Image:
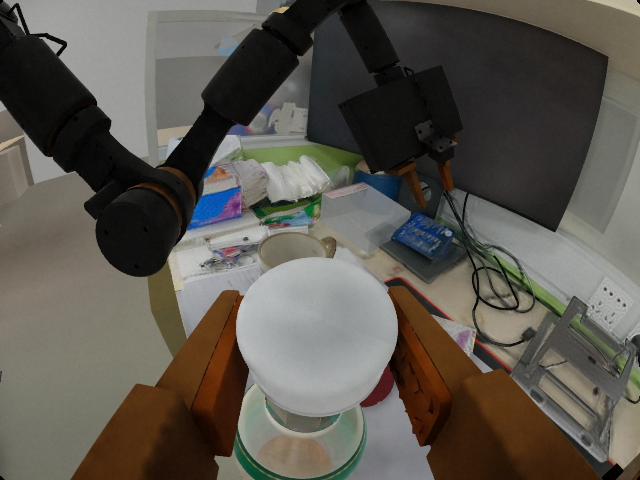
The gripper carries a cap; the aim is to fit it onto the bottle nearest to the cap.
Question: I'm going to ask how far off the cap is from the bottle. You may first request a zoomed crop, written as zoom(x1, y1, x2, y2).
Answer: zoom(160, 260, 380, 480)
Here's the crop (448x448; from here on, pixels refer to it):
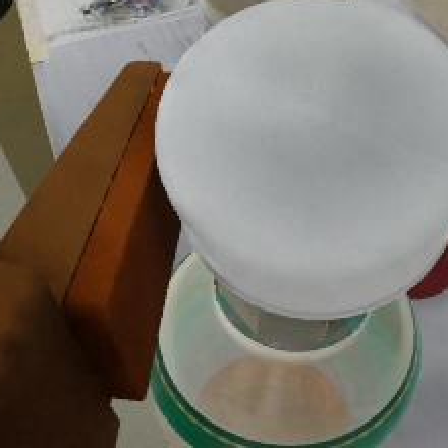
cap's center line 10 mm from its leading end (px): [319, 144]
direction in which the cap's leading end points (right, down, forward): [-0.02, 0.72, 0.69]
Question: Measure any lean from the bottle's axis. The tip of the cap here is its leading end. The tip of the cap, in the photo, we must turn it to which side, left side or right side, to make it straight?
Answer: left
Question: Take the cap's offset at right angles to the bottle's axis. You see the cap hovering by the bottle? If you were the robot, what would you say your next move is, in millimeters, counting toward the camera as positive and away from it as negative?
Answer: -4 mm
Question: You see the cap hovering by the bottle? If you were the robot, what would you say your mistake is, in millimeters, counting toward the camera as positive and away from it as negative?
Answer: +4 mm
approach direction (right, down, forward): [-0.11, 0.83, 0.54]
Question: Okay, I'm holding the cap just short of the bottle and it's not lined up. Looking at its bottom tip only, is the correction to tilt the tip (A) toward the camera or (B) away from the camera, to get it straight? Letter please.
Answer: A
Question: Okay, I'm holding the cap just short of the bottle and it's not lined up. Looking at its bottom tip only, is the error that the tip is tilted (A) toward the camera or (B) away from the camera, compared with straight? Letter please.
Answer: B
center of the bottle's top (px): [298, 254]
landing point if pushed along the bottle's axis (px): [300, 280]
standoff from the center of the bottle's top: 2.6 cm
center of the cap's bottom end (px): [318, 184]
